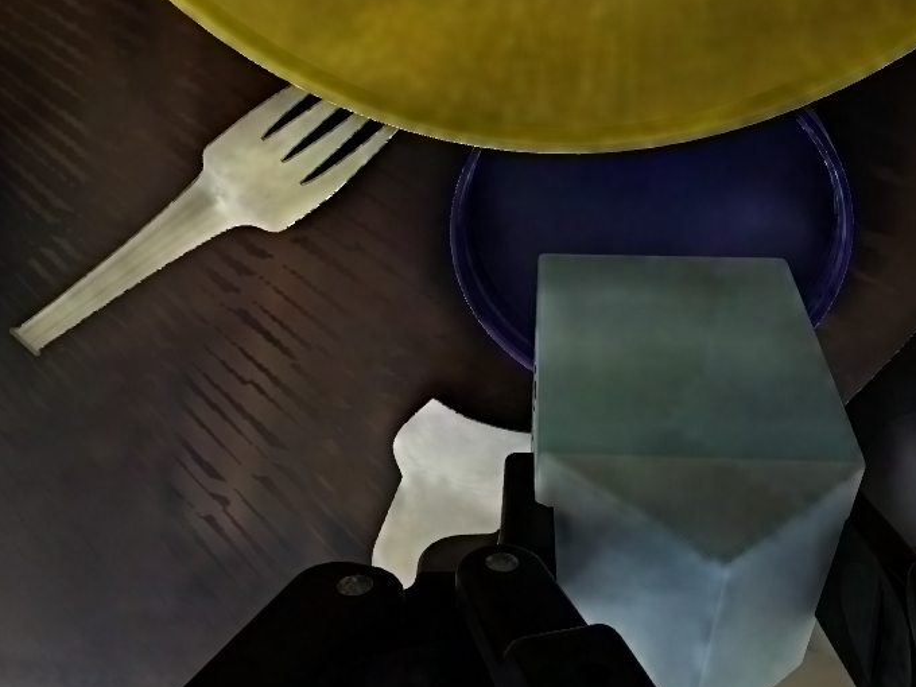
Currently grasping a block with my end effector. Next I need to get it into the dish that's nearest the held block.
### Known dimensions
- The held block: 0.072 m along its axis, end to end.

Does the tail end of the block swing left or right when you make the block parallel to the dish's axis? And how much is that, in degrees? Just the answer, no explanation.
Left, 6°

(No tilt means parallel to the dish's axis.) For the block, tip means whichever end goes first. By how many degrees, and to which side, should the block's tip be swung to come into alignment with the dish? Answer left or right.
6 degrees, right

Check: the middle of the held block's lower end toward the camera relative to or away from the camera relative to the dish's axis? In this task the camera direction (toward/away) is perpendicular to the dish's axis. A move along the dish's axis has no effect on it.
Away

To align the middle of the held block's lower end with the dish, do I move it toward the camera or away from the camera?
Toward

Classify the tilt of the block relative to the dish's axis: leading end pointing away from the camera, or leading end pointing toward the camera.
Toward

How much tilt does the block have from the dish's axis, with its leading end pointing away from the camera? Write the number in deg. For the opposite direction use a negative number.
-2

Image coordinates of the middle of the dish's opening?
(644, 249)

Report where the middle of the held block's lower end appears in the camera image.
(648, 354)

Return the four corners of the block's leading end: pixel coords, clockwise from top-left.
(536, 248), (786, 256), (745, 446), (531, 438)

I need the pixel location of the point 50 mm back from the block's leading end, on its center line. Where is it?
(671, 546)

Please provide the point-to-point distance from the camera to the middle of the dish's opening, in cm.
21.4 cm

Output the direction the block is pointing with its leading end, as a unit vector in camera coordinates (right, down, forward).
[0.04, -0.58, 0.81]

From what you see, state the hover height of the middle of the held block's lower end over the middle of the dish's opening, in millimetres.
29 mm

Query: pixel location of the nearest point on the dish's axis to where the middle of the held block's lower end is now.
(640, 320)

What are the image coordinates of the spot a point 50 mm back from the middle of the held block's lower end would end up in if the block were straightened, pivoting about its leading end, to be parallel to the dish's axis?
(641, 536)

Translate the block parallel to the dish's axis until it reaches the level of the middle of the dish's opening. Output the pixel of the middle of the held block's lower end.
(651, 280)
